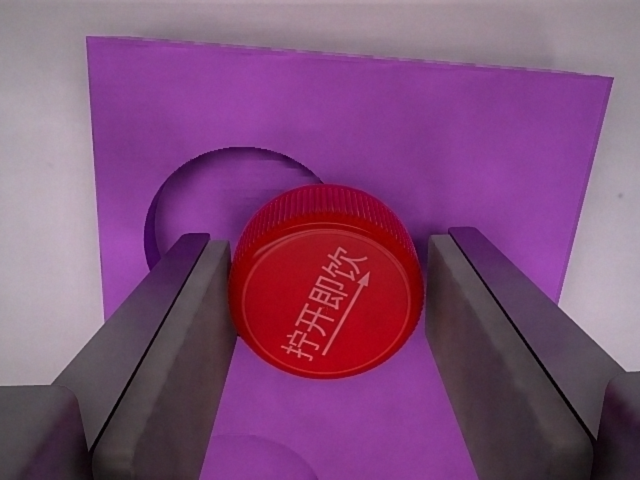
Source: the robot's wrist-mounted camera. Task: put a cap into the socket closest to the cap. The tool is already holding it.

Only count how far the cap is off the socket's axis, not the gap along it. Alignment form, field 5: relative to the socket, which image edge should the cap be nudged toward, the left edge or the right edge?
Left edge
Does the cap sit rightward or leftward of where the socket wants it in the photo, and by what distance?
Rightward, 13.5 mm
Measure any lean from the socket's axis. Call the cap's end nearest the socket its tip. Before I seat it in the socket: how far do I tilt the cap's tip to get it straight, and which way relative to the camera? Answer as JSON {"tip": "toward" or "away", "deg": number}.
{"tip": "away", "deg": 6}
